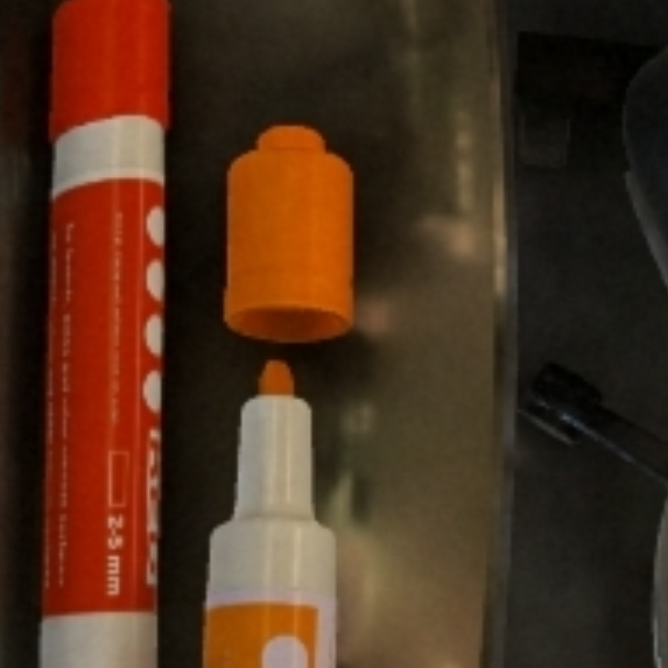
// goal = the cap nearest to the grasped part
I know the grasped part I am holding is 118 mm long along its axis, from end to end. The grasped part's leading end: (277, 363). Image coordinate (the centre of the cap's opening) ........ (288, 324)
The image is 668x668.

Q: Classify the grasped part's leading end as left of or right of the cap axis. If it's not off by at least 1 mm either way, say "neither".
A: left
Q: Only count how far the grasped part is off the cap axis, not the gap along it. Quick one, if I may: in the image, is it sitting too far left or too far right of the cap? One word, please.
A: left
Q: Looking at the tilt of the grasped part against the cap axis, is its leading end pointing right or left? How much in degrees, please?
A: left, 1°
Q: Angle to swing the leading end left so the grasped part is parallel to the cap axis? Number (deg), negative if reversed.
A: -1
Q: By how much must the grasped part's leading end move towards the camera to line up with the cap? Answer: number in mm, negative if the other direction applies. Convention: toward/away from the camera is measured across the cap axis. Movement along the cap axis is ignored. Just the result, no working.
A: -4.3
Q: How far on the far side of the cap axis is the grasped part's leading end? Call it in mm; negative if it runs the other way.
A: -4.3
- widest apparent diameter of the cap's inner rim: 98 px
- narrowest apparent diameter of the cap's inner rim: 29 px
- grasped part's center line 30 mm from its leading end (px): (276, 570)
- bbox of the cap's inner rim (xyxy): [239, 308, 337, 338]
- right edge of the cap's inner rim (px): (338, 326)
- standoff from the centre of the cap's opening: 7.3 mm
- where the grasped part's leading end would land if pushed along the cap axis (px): (277, 314)
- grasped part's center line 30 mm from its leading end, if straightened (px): (272, 574)
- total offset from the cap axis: 4.6 mm
